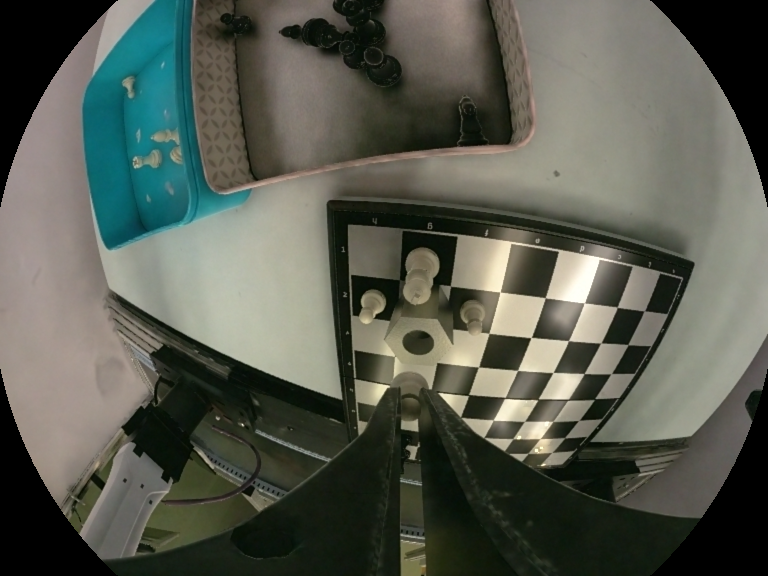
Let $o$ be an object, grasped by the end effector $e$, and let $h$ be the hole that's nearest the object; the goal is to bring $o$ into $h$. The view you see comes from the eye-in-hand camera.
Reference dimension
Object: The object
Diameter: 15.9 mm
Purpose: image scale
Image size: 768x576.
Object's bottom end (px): (409, 388)
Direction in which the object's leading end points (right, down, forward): [0.09, 0.00, 1.00]
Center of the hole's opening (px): (418, 343)

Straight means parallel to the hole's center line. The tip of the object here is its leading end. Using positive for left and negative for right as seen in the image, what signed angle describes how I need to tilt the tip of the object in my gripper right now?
-4°

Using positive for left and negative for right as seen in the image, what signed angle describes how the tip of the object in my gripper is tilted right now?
4°
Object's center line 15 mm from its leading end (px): (409, 403)

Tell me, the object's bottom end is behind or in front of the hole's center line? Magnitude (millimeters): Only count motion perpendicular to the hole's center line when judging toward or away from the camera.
4.8 mm in front
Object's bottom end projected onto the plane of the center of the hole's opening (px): (418, 335)

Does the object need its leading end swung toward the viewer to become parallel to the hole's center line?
Yes

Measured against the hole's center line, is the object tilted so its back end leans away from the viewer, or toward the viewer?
Toward
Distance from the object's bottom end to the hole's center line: 4.8 mm
